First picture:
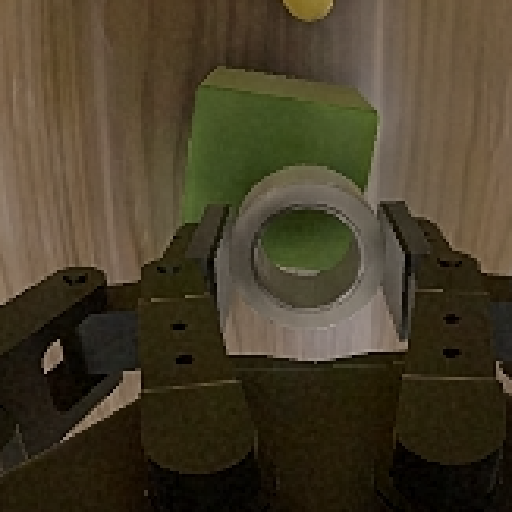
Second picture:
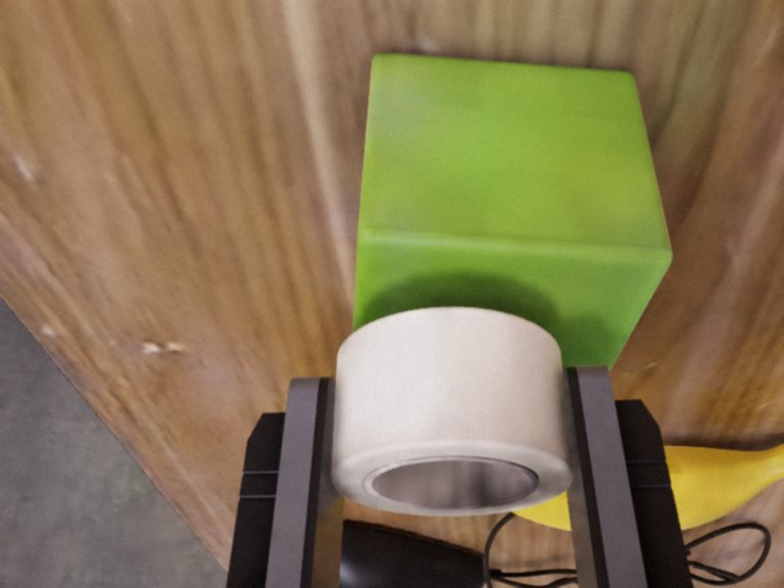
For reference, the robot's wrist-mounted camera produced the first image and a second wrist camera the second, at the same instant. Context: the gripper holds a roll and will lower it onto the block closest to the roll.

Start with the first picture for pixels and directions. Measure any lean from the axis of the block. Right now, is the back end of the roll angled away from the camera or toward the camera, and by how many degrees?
Toward the camera, 6 degrees
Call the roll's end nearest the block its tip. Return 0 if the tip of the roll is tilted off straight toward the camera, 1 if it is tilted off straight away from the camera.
1
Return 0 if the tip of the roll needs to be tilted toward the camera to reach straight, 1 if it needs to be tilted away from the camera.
0
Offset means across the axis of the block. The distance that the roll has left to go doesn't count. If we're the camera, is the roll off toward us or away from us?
away from us
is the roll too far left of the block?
no
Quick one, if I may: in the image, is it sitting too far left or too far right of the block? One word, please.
right
